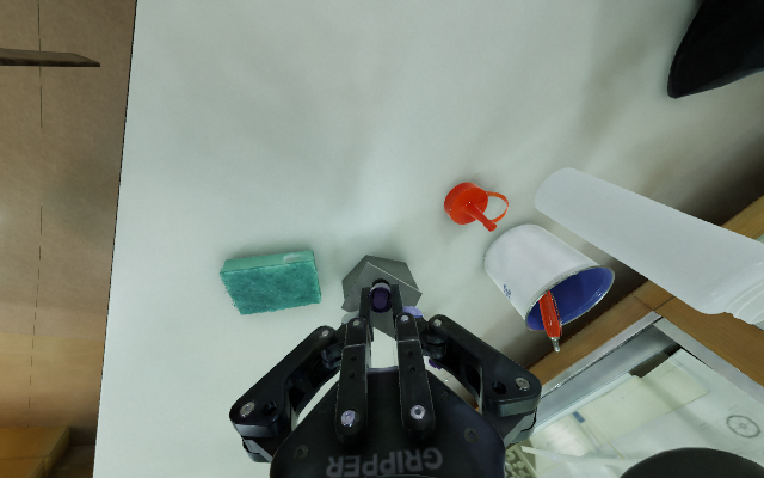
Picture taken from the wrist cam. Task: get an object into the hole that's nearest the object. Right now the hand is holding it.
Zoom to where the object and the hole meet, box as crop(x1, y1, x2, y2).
crop(330, 240, 450, 360)
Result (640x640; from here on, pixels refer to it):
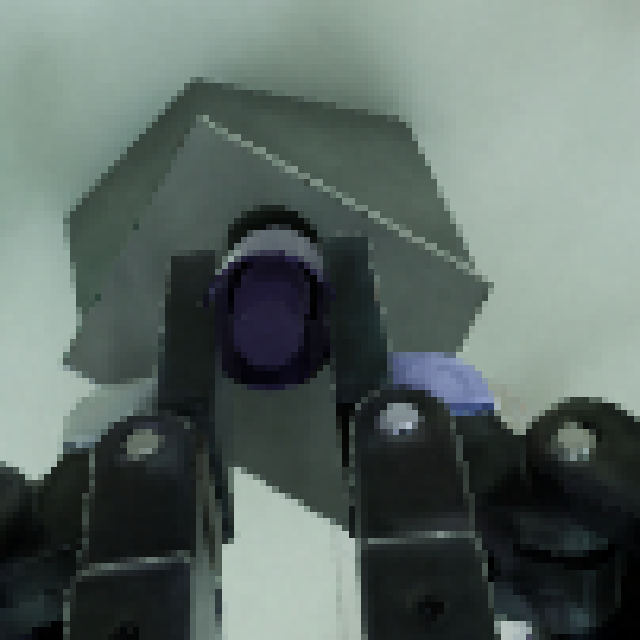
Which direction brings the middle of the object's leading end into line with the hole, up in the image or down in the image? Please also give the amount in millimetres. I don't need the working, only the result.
Down, 1.0 mm
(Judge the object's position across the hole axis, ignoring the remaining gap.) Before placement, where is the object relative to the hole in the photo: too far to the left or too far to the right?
It's too far to the right.
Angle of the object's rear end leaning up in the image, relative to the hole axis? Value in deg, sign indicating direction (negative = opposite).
-7
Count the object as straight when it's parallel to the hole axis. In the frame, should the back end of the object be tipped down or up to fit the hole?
up
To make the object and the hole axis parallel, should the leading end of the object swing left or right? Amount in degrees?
0°
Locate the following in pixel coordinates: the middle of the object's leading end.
(276, 278)
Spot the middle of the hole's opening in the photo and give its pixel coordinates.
(271, 259)
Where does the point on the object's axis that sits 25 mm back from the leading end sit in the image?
(269, 326)
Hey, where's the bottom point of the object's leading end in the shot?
(276, 329)
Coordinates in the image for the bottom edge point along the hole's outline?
(271, 313)
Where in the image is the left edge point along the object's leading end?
(225, 277)
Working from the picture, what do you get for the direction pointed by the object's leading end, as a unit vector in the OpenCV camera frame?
[0.04, -0.03, 1.00]
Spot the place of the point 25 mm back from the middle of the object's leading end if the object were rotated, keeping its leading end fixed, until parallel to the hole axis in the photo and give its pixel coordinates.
(270, 301)
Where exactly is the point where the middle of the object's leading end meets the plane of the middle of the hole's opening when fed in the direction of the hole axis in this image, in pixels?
(282, 253)
